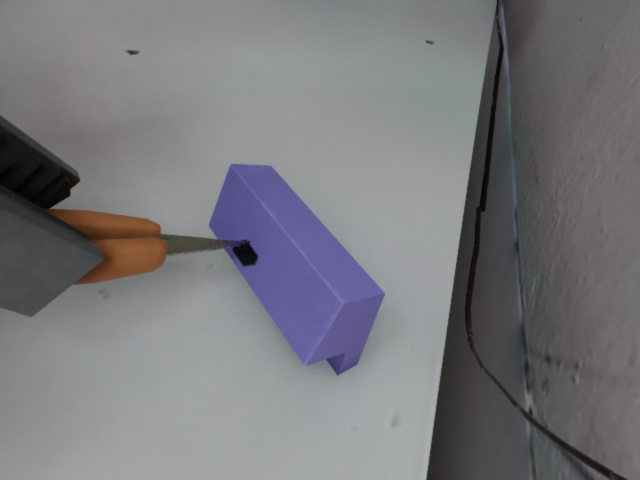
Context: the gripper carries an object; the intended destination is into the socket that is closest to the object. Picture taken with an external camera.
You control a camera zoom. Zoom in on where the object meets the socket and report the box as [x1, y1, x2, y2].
[100, 170, 280, 350]
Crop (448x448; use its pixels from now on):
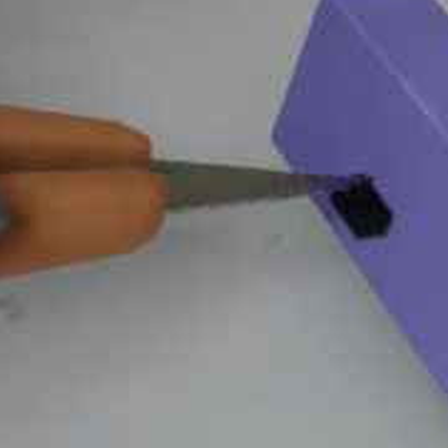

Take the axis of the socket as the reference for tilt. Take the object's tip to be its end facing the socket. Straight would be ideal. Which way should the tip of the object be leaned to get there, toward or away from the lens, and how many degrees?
Away from the lens, 4.5°

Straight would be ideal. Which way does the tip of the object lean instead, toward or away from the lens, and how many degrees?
Toward the lens, 4.5°

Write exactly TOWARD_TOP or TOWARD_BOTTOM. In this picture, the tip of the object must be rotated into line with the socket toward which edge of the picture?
TOWARD_TOP

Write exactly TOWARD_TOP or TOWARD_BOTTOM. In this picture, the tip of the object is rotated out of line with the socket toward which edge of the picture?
TOWARD_BOTTOM

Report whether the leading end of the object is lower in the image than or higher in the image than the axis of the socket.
Higher

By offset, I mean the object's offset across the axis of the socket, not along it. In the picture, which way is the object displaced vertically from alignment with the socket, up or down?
Up

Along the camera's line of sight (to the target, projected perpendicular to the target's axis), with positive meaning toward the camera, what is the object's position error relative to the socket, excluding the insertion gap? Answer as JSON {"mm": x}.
{"mm": 5.6}

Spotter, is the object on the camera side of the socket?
Yes
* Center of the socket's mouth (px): (360, 206)
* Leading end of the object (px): (372, 183)
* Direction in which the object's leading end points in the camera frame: [0.78, -0.01, 0.62]
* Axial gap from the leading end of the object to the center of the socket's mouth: 0.17 cm
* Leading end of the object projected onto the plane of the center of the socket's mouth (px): (383, 182)
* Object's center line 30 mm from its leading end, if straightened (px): (130, 205)
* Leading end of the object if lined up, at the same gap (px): (349, 208)
